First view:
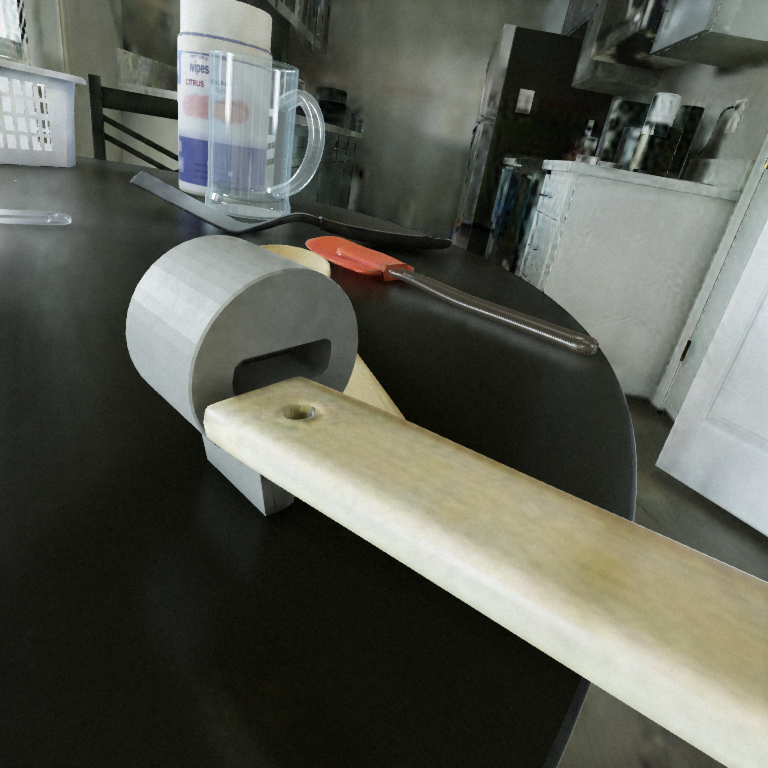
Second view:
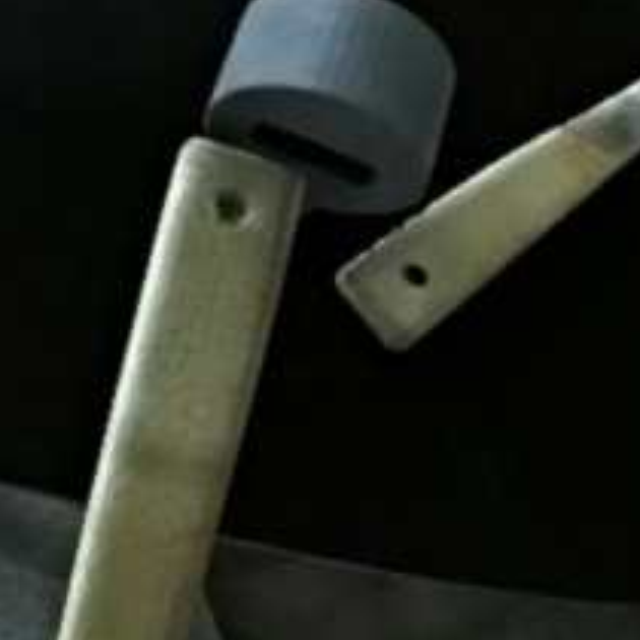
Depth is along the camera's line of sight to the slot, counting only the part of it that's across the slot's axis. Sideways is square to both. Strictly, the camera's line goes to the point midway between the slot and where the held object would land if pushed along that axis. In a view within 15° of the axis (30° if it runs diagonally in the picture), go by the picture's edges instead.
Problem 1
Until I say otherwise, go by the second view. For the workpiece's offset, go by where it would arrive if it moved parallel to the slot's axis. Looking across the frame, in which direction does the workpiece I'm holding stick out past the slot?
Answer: To the left.

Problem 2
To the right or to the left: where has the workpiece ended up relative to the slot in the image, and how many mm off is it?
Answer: To the left, 13 mm

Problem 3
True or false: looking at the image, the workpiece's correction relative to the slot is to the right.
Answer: True

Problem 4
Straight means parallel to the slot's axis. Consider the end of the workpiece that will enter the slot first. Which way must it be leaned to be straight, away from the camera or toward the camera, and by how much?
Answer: Toward the camera, 5°

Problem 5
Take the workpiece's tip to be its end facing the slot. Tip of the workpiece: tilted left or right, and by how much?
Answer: Left by 4°

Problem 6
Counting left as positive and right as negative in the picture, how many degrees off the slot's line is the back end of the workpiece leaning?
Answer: -4°
